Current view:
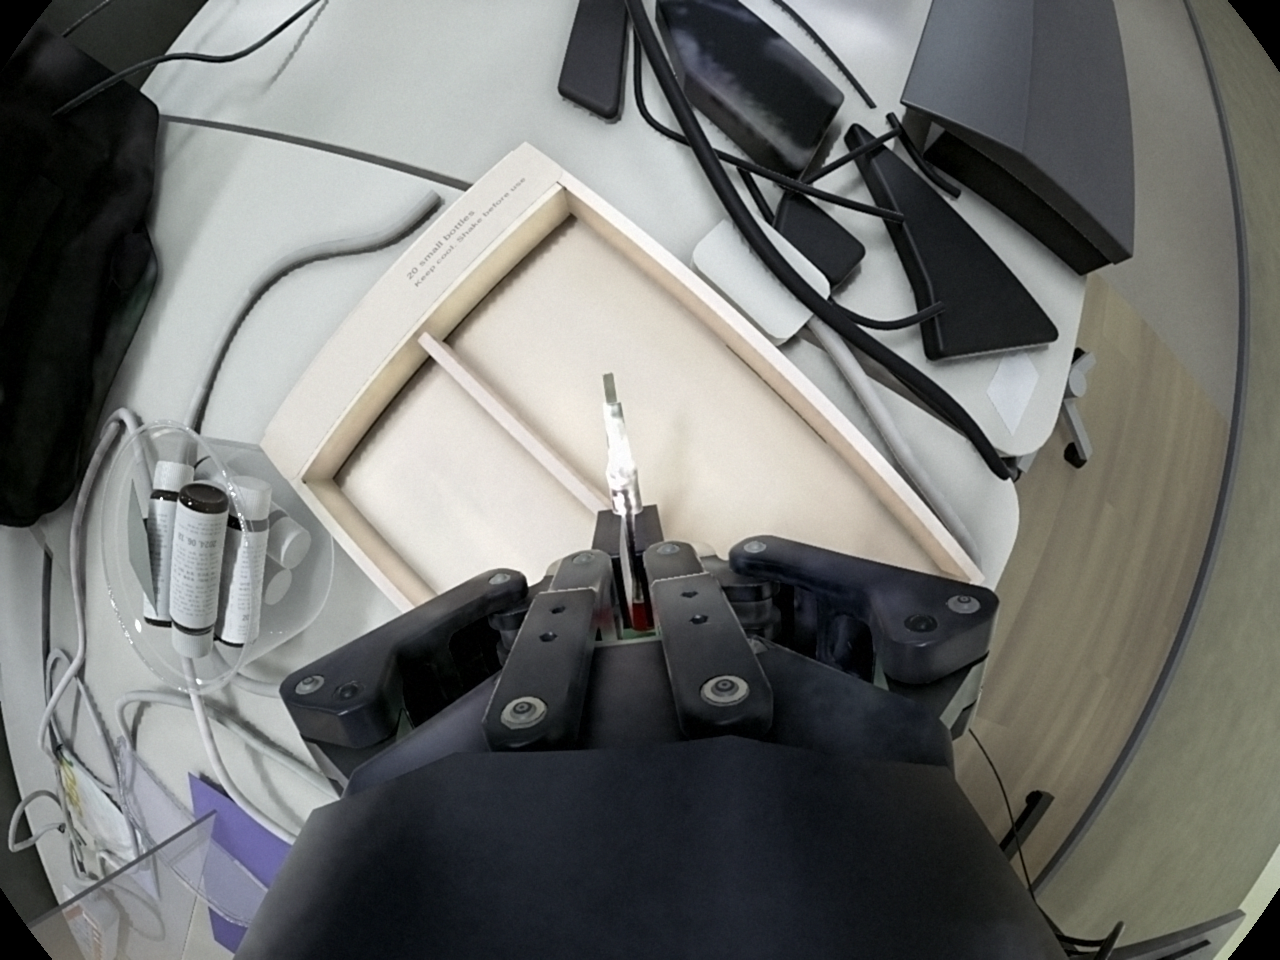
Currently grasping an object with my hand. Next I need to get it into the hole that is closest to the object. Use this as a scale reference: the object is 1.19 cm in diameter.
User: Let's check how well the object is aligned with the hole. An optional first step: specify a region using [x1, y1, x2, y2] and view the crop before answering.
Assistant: [550, 500, 720, 670]
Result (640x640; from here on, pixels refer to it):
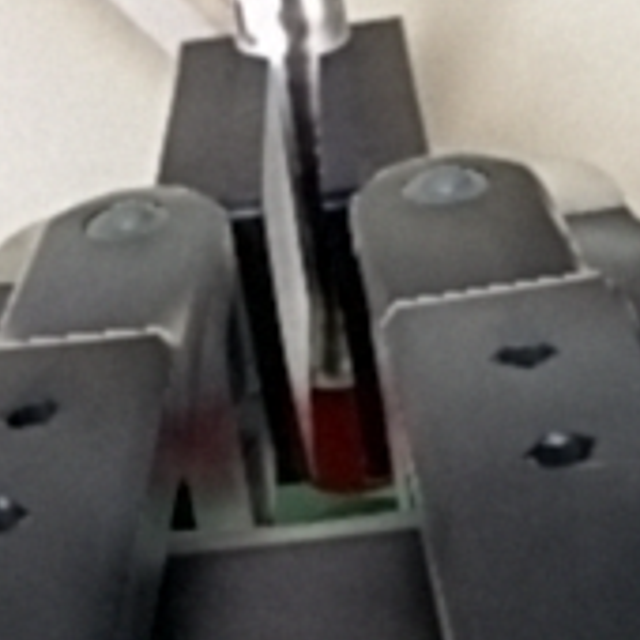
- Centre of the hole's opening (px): [369, 538]
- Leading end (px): [360, 472]
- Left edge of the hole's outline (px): [294, 549]
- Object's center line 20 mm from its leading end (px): [328, 270]
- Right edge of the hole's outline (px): [444, 526]
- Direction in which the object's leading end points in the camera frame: [0.13, 0.95, 0.28]
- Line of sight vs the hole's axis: 55.7°
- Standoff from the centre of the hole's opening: 5 mm
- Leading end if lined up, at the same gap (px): [362, 492]
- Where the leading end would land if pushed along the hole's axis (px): [367, 517]
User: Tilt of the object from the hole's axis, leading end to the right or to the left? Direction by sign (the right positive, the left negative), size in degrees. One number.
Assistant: +0.2
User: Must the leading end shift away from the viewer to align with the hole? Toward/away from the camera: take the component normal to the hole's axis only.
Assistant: No
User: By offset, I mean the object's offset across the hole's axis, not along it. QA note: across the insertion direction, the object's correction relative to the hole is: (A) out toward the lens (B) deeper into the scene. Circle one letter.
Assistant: A
